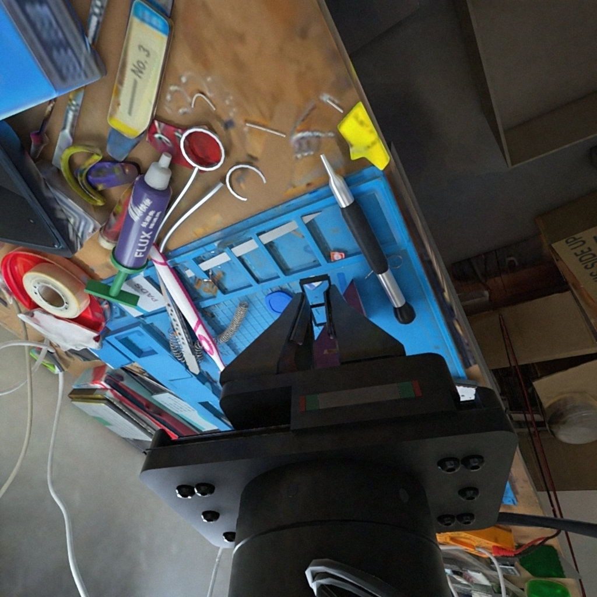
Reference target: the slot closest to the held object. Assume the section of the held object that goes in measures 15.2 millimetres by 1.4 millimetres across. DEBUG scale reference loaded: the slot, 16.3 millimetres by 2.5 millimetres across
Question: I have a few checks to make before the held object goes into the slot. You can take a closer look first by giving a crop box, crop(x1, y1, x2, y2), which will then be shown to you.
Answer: crop(300, 280, 410, 390)
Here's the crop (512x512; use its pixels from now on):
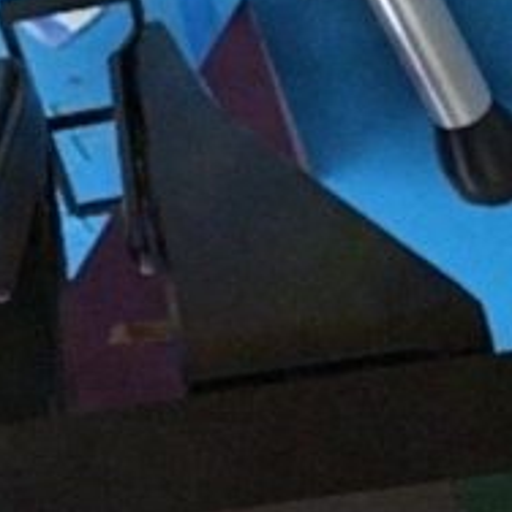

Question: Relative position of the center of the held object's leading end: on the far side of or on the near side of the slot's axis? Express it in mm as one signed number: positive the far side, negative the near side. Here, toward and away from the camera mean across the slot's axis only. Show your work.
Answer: Leading end at (127, 207), slot at (183, 329)
Gap along the axis ≈ 18.1 mm
Pushed straight in, it lands at (174, 304)
Its miss has a component of 26.2 px to the far side
Scale that way ≈ 5.83 px/mm
Offset = 26.2 / 5.83 = 4.5 mm
So: 4.5

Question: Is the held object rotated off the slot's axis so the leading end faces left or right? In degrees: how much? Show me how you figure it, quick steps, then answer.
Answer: Leading end at (127, 207)
30 mm back along its center line: (70, 8)
If it were straight, that would be at (37, 20)
The difference has a component of 34.6 px right
At about 9.25 px/mm, that's 34.6 / 9.25 = 3.7 mm
Its back end leans asin(3.7 / 30) = 7° that way, so its leading end points left
So: left, 7°

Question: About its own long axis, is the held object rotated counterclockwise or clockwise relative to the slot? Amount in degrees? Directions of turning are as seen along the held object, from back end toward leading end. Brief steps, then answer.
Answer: Across its leading end, its midline runs from (69, 217) to (186, 197)
Matched to the slot, that would run from (70, 208) to (185, 205)
So it's rolled about 12° counterclockwise
So: counterclockwise, 12°
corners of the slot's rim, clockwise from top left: (123, 325), (249, 316), (246, 332), (120, 341)
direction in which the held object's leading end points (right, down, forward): [0.25, 0.76, 0.59]
